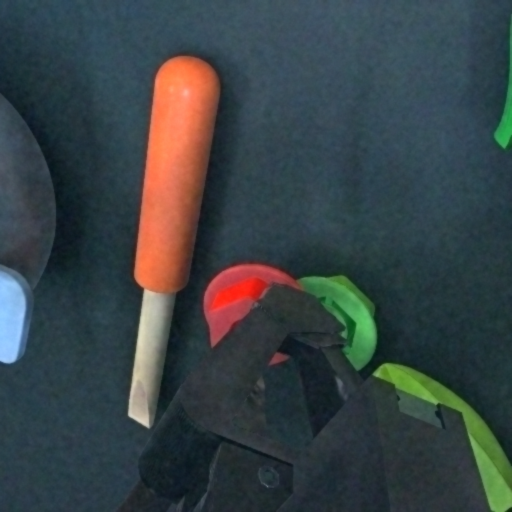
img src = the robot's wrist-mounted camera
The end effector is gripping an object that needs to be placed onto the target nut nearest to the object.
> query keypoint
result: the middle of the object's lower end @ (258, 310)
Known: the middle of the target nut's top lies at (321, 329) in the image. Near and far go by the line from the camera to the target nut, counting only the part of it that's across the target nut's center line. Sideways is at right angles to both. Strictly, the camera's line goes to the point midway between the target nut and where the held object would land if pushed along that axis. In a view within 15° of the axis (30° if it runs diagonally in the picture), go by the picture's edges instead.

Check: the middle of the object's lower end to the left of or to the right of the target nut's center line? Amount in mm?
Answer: 18 mm left
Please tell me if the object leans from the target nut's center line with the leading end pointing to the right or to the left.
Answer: left
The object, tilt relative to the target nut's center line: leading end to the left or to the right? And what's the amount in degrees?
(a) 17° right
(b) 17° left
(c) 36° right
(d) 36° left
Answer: b
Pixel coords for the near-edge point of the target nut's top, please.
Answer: (355, 296)
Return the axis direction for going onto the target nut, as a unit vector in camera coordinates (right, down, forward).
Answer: [0.48, -0.37, 0.80]
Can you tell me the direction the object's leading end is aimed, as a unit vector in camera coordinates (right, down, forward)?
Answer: [0.21, -0.50, 0.84]
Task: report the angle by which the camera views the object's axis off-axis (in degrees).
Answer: 38
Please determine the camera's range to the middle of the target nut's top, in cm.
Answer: 18.2 cm
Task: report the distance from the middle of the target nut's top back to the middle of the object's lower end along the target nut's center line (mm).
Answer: 8
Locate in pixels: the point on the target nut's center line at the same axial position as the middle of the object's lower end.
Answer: (311, 341)
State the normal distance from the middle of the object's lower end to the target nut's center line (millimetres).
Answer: 19
